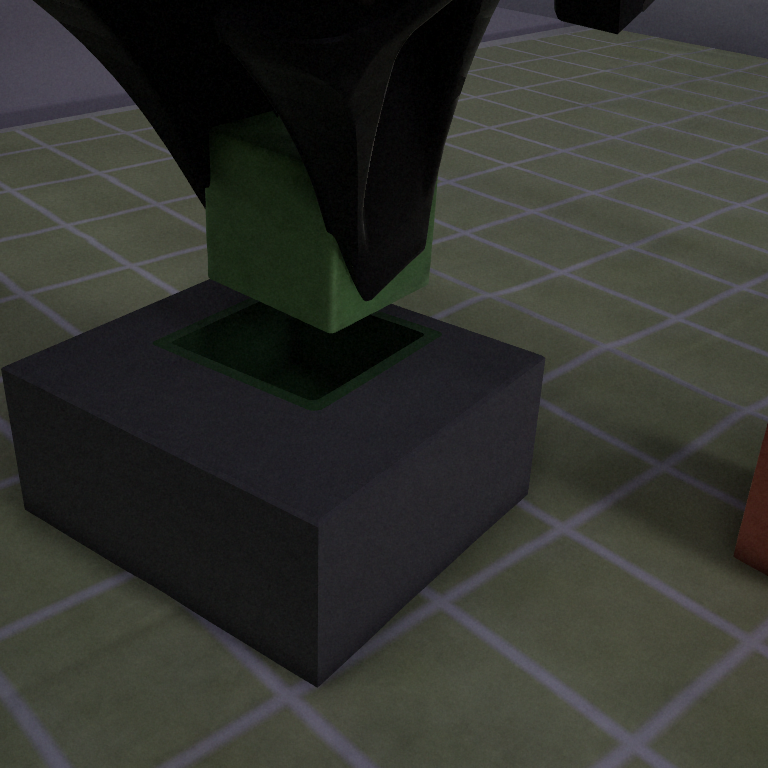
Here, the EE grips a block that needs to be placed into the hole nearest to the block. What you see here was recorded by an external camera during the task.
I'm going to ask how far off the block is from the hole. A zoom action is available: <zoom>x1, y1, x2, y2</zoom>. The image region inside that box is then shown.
<zoom>0, 120, 460, 580</zoom>
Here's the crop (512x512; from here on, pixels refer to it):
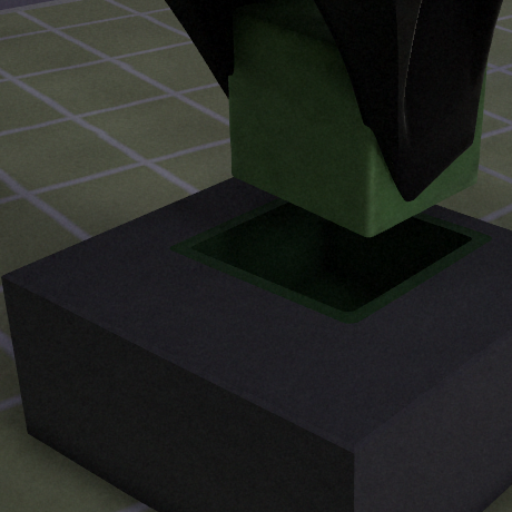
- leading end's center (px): [356, 178]
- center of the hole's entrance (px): [334, 242]
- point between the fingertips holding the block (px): [370, 136]
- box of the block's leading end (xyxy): [228, 126, 479, 240]
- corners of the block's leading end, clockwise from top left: [228, 174], [347, 126], [479, 181], [367, 240]
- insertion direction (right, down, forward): [-0.04, 0.87, 0.49]
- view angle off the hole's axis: 63.0°
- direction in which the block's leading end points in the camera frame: [-0.09, 0.85, 0.52]
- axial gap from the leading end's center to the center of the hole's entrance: 12.0 mm
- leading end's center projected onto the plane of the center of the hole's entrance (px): [355, 232]
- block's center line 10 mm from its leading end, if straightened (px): [356, 130]

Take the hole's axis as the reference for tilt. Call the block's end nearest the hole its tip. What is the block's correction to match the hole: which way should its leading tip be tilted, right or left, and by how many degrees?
Right, 2.8 degrees

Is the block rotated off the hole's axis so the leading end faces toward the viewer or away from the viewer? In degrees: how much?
away, 2.5°

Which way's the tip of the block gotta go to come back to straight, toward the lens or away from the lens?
Toward

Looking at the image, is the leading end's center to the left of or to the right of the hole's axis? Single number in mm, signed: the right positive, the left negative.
4.3

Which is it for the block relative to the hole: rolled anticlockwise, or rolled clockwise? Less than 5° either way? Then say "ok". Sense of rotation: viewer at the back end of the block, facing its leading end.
ok

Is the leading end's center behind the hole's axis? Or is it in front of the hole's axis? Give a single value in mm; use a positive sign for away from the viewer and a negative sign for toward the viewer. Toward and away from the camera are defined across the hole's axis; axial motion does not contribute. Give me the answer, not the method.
4.7

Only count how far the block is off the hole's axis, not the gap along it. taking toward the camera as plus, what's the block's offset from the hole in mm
-4.7 mm
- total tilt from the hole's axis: 3.7°
